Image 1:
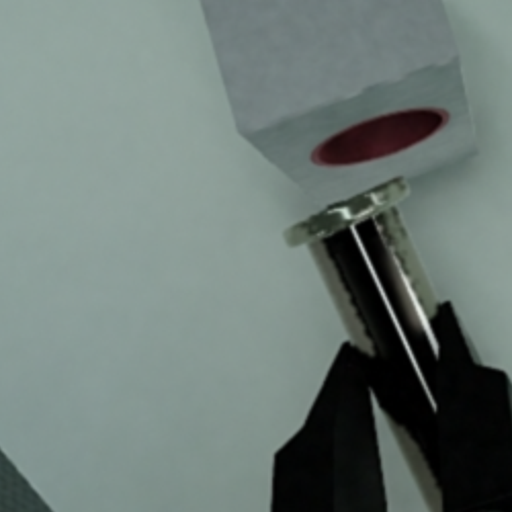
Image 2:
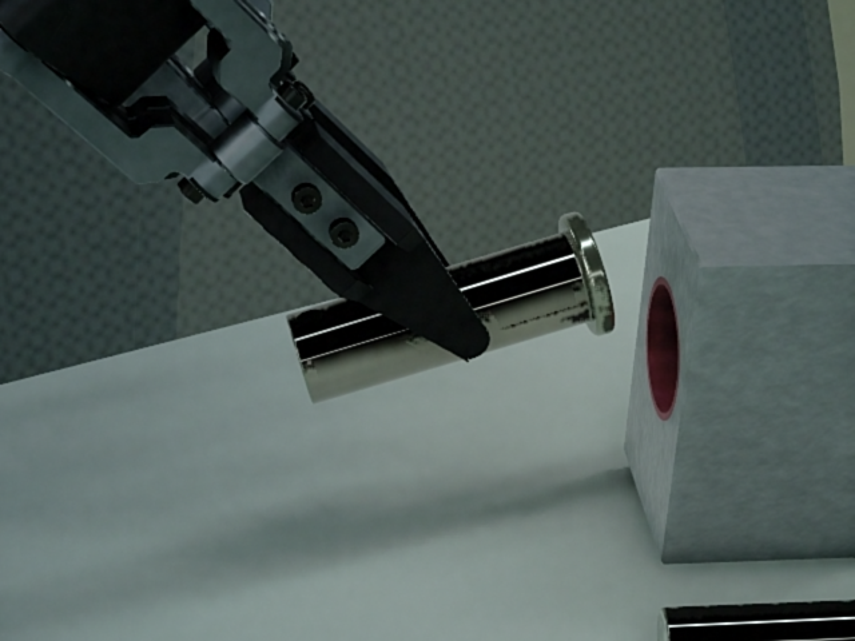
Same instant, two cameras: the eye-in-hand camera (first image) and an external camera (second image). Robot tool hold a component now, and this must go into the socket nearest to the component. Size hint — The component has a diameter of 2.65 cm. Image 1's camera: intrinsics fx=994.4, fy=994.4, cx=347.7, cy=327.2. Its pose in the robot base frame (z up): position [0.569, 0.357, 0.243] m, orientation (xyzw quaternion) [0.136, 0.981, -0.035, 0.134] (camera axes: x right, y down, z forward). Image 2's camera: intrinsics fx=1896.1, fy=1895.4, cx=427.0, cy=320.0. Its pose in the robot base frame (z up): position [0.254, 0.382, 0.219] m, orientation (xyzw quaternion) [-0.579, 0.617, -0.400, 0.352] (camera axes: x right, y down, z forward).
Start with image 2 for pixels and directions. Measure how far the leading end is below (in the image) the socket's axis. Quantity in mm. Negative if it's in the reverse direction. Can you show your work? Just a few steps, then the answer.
Leading end at [595, 271], socket at [662, 348]
Gap along the axis ≈ 13.5 mm
Pushed straight in, it lands at [658, 270]
Its miss has a component of 78.6 px toward the top of the picture
Scale that way ≈ 4.76 px/mm
Offset = 78.6 / 4.76 = 16.5 mm
Final answer: -16.5
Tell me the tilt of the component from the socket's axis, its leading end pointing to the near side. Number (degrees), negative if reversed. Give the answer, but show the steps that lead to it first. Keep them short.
If it were straight, the component would be seen about 79° from end-on
It's seen about 81° from end-on
Its tail end leans 81 - 79 = 2° to the far side, so its leading end points to the near side
Final answer: 2
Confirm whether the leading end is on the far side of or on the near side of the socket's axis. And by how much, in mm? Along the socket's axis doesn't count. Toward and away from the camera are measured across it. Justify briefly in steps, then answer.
Image 2: leading end at [595, 271], socket at [662, 348]
Image 1: leading end at [341, 202], socket at [379, 138]
Let g be the gap along the axis, d the offset away from image 2's camera, and s the offset downward in image 2
s ≈ -16.5 mm
In image 2 it looks 13.4 mm out along the axis: 0.97 g + 0.23 d = 13.4
In image 1 it looks -10.9 mm across the axis (right is positive): -0.82 d + 0.58 s = -10.9
Solving: g = 13.4 mm, d = 1.6 mm
Final answer: Far side, 1.6 mm
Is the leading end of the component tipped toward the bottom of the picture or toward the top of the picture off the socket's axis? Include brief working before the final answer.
Leading end at [595, 271]
50 mm back along its center line: [367, 339]
If it were straight, that would be at [357, 275]
The difference has a component of 64.2 px toward the bottom of the picture
At about 4.82 px/mm, that's 64.2 / 4.82 = 13.3 mm
Its tail end leans asin(13.3 / 50) = 15° that way, so its leading end points toward the top of the picture
Final answer: Up
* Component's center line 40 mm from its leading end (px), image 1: [423, 385]
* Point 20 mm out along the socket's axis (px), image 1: [407, 229]
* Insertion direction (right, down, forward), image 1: [-0.28, -0.95, 0.11]
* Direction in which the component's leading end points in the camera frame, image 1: [-0.41, -0.90, -0.12]
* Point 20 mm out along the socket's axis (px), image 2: [568, 350]
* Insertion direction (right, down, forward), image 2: [0.99, -0.02, 0.11]
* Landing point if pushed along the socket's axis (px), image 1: [321, 138]
